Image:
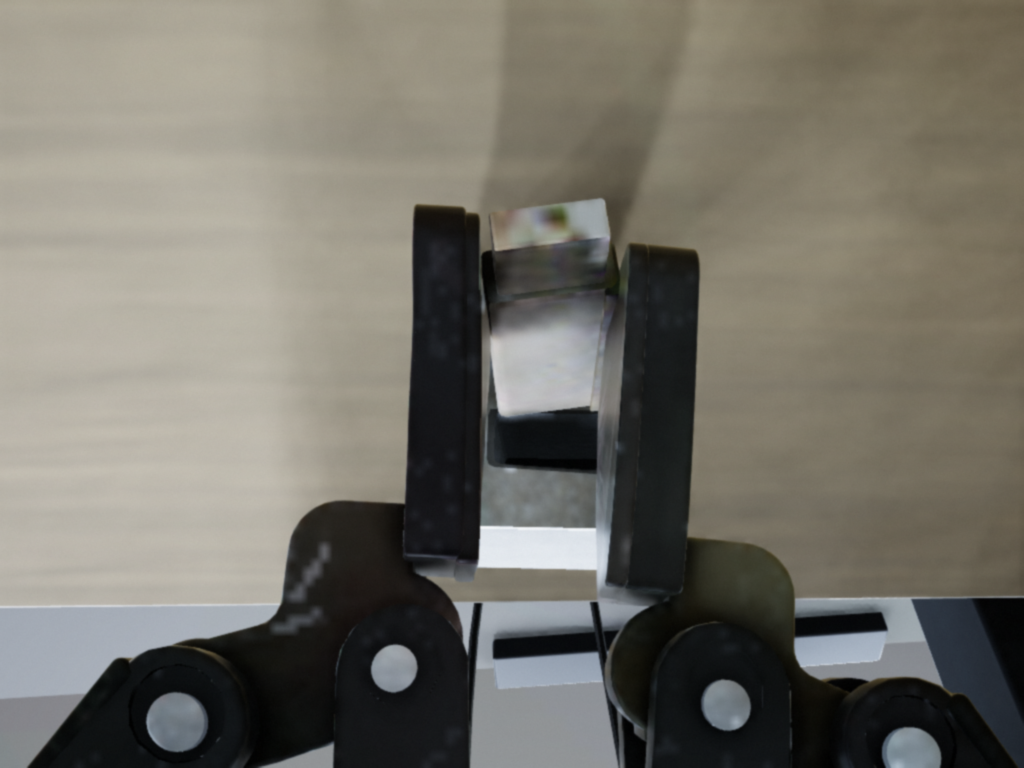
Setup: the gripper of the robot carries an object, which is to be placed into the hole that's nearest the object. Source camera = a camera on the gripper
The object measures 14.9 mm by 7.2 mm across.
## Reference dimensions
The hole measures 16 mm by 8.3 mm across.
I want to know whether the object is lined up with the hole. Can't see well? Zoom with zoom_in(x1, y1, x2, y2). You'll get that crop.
zoom_in(370, 250, 730, 610)
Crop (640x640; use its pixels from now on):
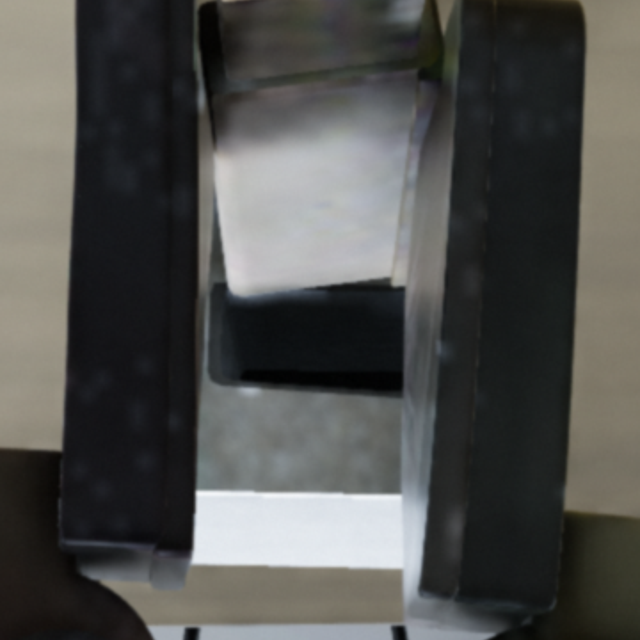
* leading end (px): [317, 255]
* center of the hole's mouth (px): [320, 340]
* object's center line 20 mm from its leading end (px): [318, 166]
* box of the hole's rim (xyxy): [220, 289, 419, 392]
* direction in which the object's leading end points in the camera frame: [0.02, 0.32, 0.95]
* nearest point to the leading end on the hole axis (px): [319, 330]
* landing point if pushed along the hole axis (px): [317, 266]

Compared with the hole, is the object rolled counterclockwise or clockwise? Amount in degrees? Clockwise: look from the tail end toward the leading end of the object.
9° counterclockwise

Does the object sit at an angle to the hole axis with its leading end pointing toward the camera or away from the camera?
toward

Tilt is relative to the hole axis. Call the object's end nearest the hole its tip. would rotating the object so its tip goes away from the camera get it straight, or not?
yes

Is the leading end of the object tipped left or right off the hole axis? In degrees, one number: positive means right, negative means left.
-1

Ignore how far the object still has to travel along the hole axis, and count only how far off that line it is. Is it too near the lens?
No
